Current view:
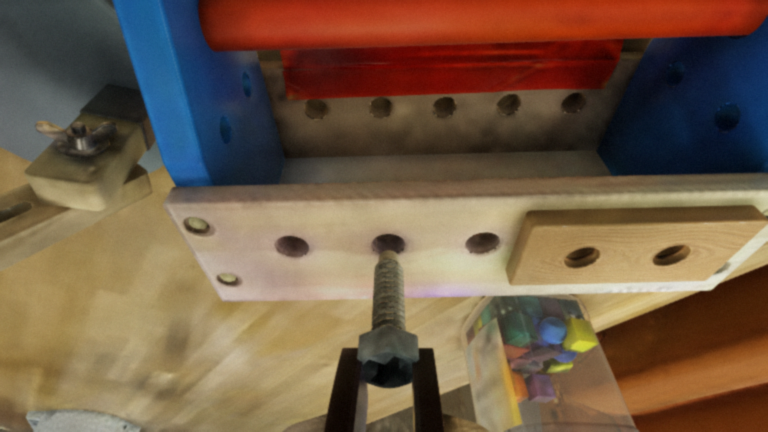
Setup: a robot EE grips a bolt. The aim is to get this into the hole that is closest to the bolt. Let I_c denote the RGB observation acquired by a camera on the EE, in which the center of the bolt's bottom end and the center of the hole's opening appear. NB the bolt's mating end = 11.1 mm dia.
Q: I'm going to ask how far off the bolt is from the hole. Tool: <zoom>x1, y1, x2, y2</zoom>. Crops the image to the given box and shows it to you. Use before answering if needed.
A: <zoom>310, 220, 460, 370</zoom>
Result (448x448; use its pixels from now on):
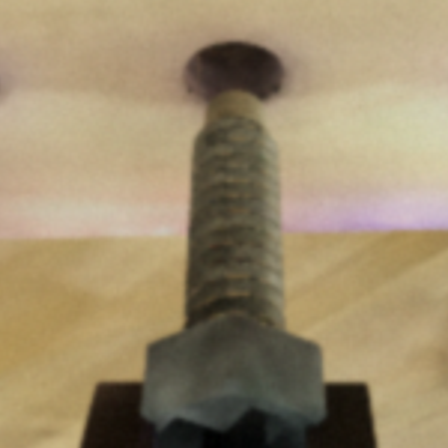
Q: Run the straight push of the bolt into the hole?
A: Not yet. Tilt the bolt's rear end 11.5 degrees farther from the camera, pivoting on its leading end. Move the bolt 2 mm farther from the camera. Then slide it straight in.
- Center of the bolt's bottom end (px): x=235, y=111
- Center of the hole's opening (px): x=233, y=75
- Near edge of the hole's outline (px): x=232, y=43
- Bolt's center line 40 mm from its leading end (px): x=233, y=359
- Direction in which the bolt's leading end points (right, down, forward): [0.02, -0.58, 0.82]
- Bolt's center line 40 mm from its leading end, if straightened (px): x=245, y=398
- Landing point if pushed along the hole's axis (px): x=234, y=69
